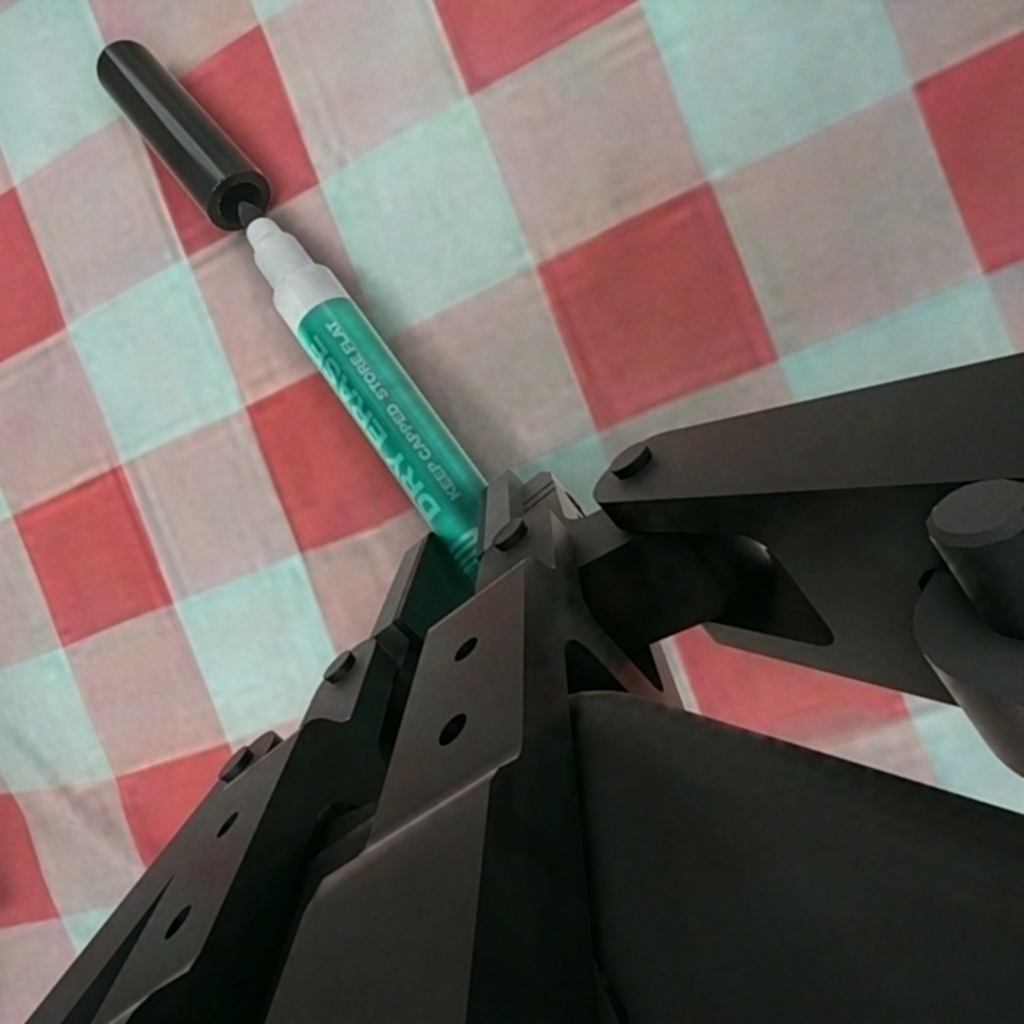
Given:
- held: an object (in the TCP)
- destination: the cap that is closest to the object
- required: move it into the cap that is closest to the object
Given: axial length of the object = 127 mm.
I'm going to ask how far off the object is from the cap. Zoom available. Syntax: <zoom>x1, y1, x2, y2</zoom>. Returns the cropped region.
<zoom>160, 140, 300, 280</zoom>
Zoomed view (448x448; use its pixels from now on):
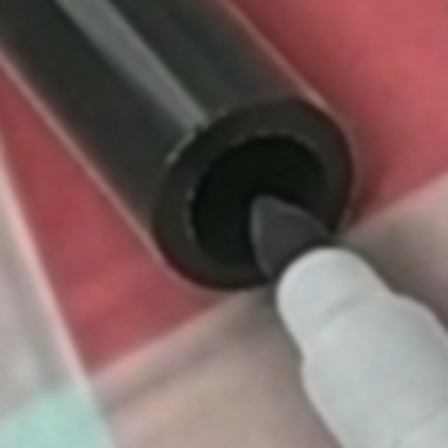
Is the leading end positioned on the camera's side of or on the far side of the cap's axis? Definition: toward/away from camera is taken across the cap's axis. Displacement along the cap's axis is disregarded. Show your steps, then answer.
Leading end at (261, 204), cap at (259, 201)
Gap along the axis ≈ 1.7 mm
Pushed straight in, it lands at (247, 187)
Its miss has a component of 18.7 px towards the camera
Scale that way ≈ 10.66 px/mm
Offset = 18.7 / 10.66 = 1.8 mm
=> Camera's side
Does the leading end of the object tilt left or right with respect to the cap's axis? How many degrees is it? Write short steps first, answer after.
Leading end at (261, 204)
20 mm back along its center line: (410, 410)
If it were straight, that would be at (435, 406)
The difference has a component of 21.0 px left
At about 14.11 px/mm, that's 21.0 / 14.11 = 1.5 mm
Its tail end leans asin(1.5 / 20) = 4° that way, so its leading end points right
=> Right, 4°
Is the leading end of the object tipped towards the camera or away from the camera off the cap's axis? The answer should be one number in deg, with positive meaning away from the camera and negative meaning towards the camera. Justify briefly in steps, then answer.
If it were straight, the object would be seen about 51° from end-on
It's seen about 47° from end-on
Its tail end leans 51 - 47 = 4° towards the camera, so its leading end points away from the camera
=> 4
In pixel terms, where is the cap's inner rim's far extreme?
(295, 244)
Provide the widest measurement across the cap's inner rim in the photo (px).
150 px
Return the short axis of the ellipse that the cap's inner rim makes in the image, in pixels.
115 px
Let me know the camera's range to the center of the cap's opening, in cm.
16.7 cm
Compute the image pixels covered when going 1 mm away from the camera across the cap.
10.5
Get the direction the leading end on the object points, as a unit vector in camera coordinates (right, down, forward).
[-0.59, -0.80, 0.14]
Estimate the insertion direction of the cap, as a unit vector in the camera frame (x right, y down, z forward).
[-0.65, -0.76, 0.07]
